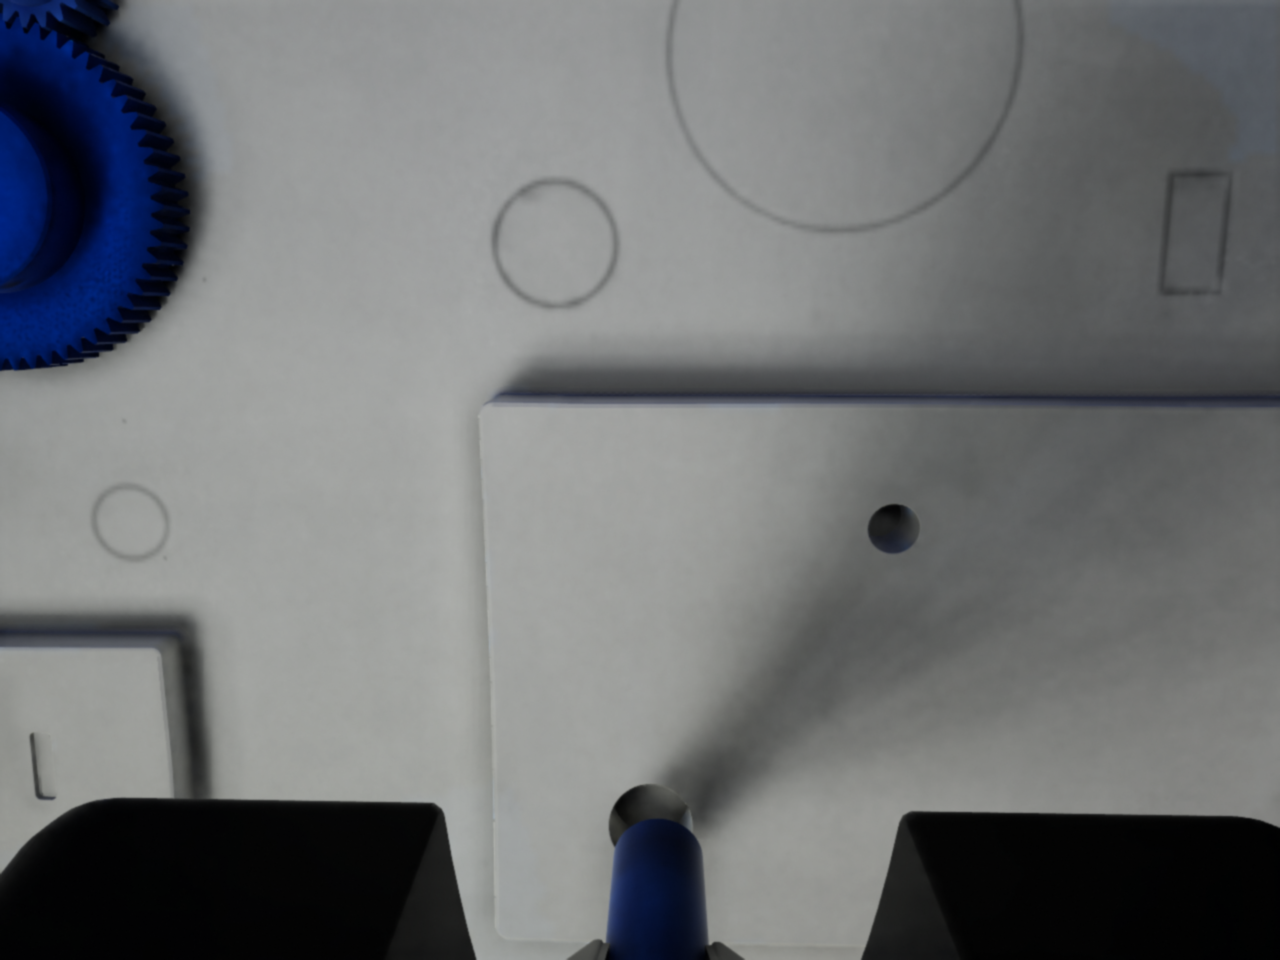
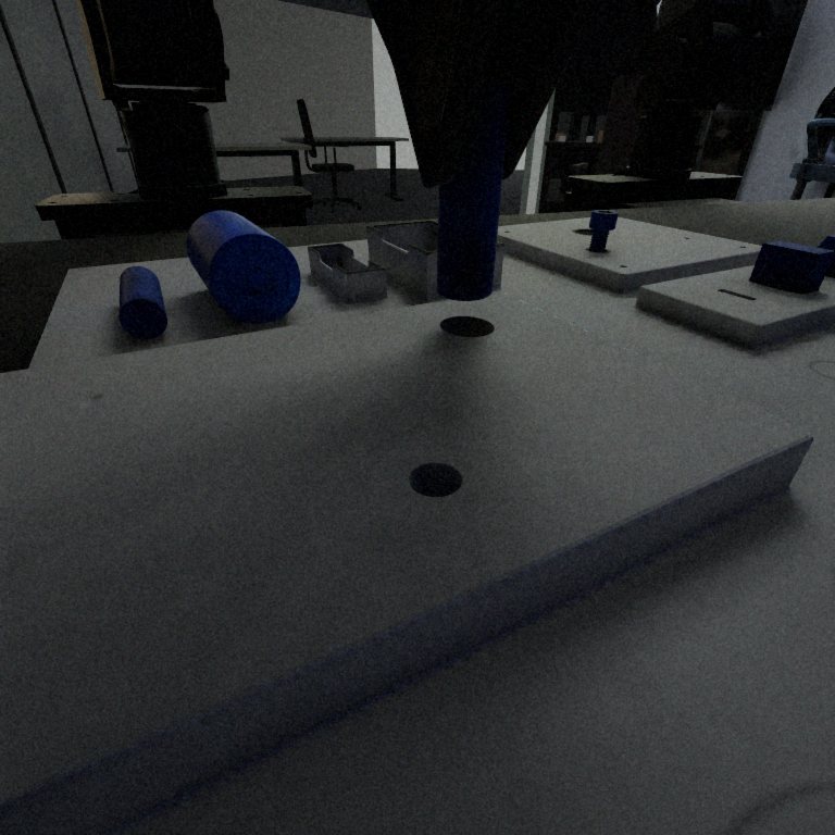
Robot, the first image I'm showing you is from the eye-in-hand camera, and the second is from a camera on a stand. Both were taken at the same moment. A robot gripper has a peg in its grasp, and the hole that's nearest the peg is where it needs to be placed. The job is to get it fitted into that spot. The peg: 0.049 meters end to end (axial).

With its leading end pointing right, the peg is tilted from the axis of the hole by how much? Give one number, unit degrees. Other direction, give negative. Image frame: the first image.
0
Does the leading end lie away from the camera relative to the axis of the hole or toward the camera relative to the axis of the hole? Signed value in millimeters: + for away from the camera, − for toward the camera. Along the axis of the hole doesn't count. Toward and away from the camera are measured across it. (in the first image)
0
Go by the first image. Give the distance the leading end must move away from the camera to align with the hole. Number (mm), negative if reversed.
0
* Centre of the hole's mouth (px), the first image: (649, 826)
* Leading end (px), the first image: (658, 857)
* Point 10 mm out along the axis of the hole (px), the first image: (648, 855)
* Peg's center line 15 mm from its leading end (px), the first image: (657, 906)
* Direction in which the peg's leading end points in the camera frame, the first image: [0.02, -0.16, 0.99]
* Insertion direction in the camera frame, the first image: [0.03, -0.17, 0.99]
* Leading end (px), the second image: (464, 292)
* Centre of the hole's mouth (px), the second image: (467, 325)
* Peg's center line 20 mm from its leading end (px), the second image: (468, 218)
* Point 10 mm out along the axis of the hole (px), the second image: (469, 292)
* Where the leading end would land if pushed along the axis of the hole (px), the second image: (462, 326)
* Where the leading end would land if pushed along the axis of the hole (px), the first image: (658, 827)
